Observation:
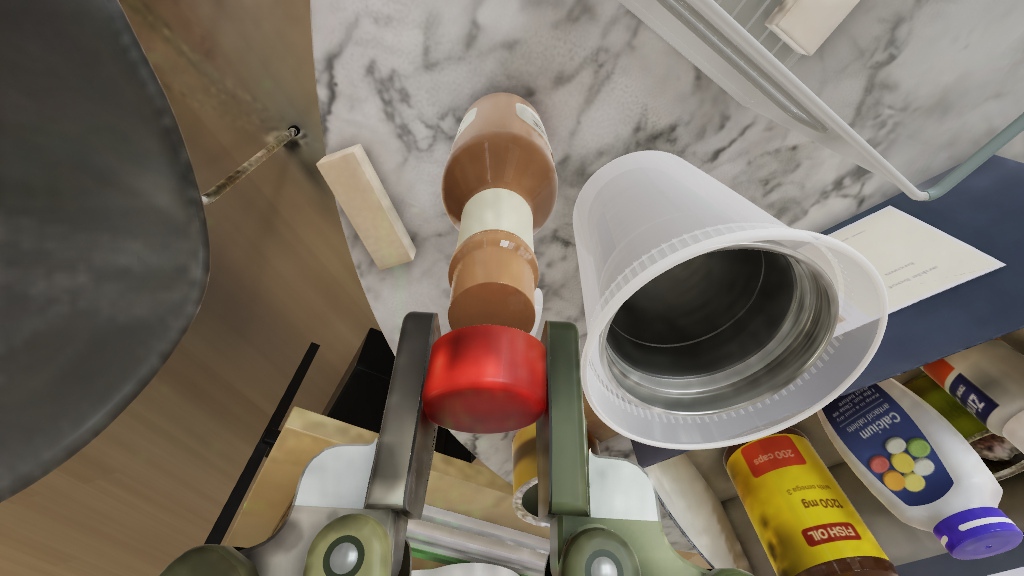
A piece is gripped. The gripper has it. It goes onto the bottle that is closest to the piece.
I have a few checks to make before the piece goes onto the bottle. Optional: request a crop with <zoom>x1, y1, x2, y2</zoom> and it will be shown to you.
<zoom>360, 220, 630, 490</zoom>
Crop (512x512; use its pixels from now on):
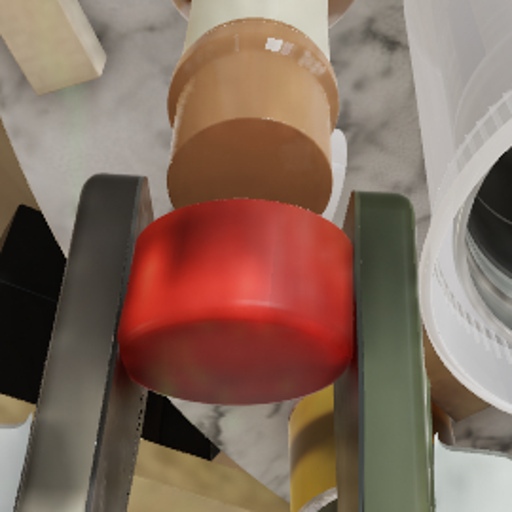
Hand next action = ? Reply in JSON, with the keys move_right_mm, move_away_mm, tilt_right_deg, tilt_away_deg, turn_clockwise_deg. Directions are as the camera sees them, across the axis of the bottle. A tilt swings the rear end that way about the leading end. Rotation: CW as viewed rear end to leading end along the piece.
{"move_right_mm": 0.6, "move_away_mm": 5.7, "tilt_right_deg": 1, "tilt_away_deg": -18, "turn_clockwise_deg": 0}
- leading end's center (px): (243, 259)
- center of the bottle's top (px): (250, 187)
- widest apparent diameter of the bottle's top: 168 px
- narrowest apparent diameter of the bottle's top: 131 px
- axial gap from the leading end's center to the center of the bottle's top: 19.8 mm
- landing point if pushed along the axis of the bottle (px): (246, 153)
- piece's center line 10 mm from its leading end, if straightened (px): (242, 329)
